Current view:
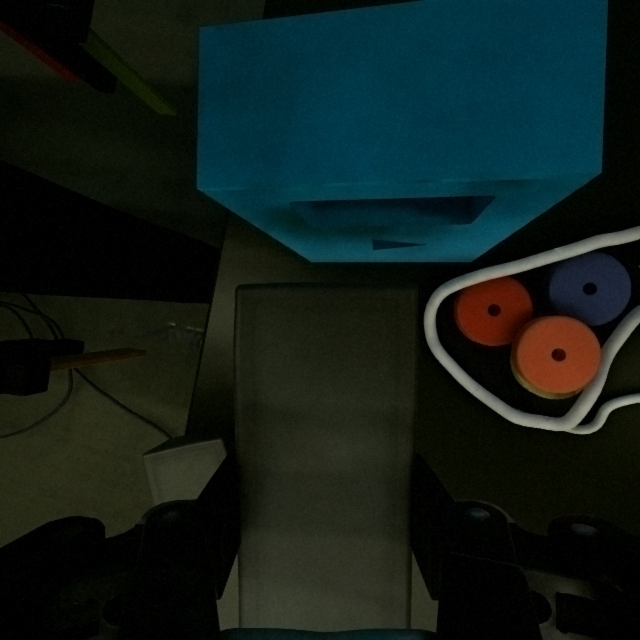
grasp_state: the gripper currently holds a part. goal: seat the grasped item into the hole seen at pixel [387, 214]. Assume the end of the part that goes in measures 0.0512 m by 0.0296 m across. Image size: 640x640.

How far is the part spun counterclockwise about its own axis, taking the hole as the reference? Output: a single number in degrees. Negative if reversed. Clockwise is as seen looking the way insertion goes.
-10
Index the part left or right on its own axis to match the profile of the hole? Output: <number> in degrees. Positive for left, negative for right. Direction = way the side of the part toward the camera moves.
10
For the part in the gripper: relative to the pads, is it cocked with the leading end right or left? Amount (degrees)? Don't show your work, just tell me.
right, 1°
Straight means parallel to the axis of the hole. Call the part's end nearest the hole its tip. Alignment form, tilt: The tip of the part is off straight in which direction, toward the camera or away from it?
The tip is off straight by 4° toward the camera.
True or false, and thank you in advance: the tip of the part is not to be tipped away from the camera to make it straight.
False
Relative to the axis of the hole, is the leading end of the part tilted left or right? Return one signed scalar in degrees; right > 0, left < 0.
-1
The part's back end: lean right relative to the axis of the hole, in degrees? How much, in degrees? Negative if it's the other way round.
1
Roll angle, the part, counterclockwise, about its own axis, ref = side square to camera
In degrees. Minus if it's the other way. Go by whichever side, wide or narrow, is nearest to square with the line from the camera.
0
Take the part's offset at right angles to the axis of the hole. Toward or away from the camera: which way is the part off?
Away from the camera
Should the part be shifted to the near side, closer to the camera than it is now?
Yes
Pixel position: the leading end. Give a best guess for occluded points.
[326, 281]
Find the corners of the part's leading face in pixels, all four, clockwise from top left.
[233, 280], [419, 281], [399, 282], [254, 281]
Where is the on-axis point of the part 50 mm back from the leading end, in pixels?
[325, 440]
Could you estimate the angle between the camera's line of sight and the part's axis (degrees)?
90°
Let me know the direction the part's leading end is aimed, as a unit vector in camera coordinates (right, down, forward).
[0.01, -1.00, -0.09]
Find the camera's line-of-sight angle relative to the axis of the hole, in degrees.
76°
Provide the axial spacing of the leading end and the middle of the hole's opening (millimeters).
20 mm
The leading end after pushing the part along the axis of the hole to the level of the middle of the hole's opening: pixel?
[327, 216]
